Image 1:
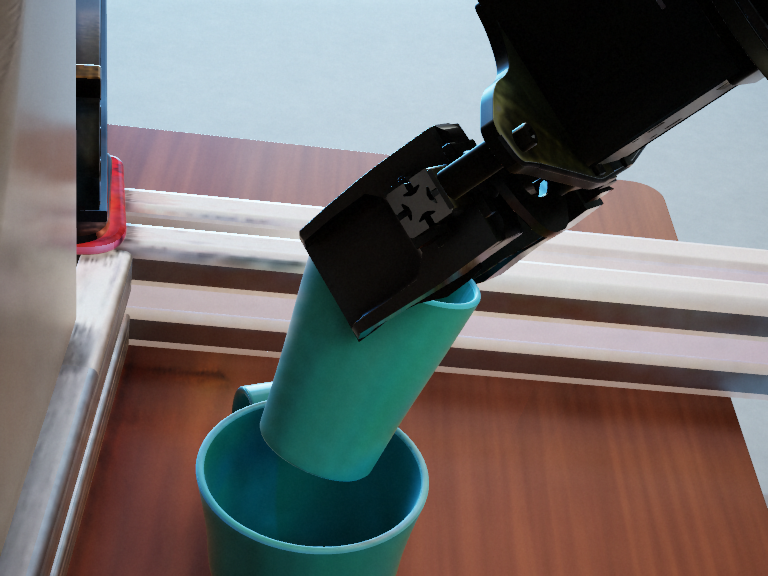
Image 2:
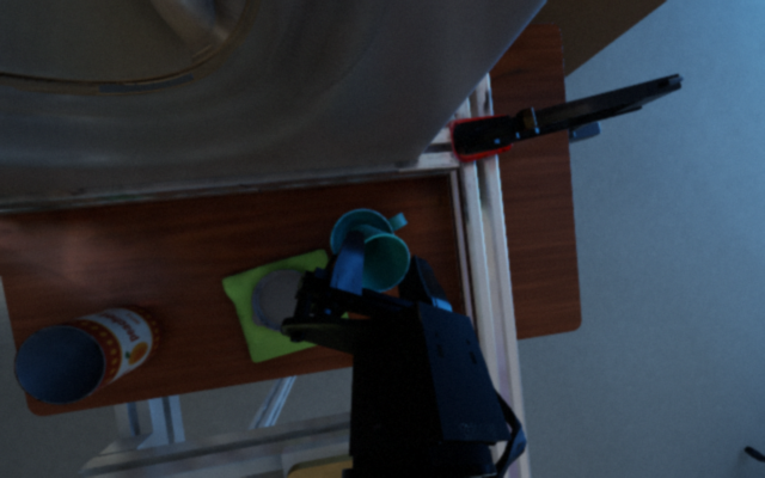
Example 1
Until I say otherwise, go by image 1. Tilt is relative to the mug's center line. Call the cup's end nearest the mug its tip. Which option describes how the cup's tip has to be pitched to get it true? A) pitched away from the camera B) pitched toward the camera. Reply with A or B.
A
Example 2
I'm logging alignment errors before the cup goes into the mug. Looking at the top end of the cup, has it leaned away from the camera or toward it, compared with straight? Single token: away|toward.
away
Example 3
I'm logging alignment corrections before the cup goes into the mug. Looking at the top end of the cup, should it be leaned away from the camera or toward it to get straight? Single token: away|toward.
toward
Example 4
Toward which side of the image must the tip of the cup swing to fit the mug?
Right
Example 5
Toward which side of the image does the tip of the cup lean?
Left
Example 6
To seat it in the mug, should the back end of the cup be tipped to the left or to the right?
left
